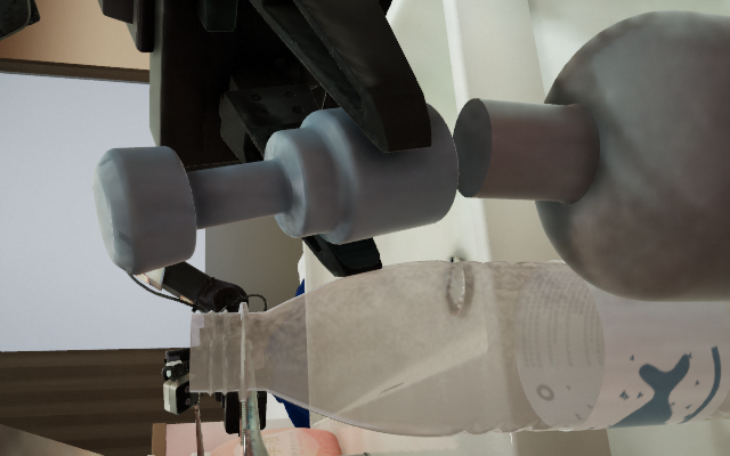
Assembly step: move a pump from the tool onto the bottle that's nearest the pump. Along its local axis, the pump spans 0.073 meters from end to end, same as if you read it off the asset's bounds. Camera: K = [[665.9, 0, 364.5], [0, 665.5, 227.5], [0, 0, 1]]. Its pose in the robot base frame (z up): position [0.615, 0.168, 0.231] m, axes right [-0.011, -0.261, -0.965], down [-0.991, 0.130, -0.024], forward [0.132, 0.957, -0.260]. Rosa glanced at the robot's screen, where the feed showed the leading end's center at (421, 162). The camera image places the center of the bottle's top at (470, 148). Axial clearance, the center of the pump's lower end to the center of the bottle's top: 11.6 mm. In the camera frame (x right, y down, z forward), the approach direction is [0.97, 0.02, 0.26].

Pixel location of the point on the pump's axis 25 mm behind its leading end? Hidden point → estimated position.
(327, 178)

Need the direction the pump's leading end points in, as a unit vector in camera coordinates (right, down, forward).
[0.86, -0.18, 0.47]

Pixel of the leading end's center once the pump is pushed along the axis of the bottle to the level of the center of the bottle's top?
(467, 164)

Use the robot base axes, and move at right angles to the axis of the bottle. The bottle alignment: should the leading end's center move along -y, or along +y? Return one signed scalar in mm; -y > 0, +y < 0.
+2.0

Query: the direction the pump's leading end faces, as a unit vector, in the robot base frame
[0.24, 0.20, -0.95]

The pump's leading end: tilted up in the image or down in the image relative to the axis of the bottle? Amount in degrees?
10 degrees up

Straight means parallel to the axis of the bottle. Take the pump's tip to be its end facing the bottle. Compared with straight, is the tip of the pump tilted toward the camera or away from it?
The tip is tilted 15° away from the camera.

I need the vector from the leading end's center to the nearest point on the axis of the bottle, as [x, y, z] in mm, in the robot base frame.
[3.5, -2.0, 0.0]

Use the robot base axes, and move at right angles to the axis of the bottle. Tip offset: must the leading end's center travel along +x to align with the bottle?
yes
